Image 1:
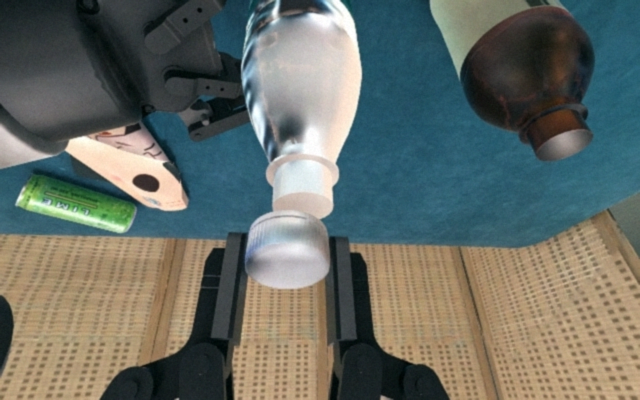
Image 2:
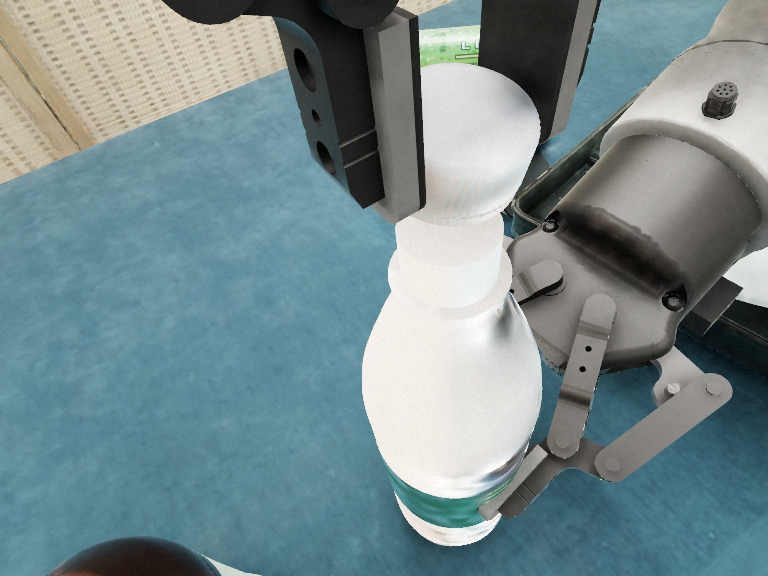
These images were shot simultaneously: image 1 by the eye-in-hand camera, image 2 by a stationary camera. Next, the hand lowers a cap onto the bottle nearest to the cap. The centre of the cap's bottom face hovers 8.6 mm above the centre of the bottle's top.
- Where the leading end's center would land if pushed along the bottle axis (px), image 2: (447, 199)
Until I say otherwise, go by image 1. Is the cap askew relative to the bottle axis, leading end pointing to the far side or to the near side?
Far side
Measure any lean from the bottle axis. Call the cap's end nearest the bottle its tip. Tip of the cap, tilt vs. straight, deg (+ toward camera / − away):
-11.2°
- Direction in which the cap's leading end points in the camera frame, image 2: [-0.02, 0.49, 0.87]
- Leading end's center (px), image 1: (288, 234)
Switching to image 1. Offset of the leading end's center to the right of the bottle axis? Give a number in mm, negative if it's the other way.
-5.8
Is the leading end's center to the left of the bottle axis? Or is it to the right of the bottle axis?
Left
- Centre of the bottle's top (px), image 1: (302, 208)
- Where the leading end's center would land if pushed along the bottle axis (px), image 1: (289, 216)
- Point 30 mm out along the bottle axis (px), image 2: (449, 108)
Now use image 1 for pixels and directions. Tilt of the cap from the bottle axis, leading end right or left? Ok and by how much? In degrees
Right, 0.5°
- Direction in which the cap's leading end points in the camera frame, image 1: [-0.04, -0.74, 0.67]
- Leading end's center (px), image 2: (447, 171)
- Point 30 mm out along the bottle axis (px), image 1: (303, 280)
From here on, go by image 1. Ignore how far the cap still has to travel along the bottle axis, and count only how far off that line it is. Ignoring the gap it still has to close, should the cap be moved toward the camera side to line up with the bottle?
Yes
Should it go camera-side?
Yes.
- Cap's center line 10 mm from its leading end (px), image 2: (454, 138)
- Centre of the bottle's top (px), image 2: (448, 225)
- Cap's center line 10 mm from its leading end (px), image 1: (288, 254)
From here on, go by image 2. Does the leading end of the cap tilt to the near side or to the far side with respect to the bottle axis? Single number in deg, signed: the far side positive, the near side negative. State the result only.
8.0
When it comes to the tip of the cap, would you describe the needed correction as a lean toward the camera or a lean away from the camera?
Toward
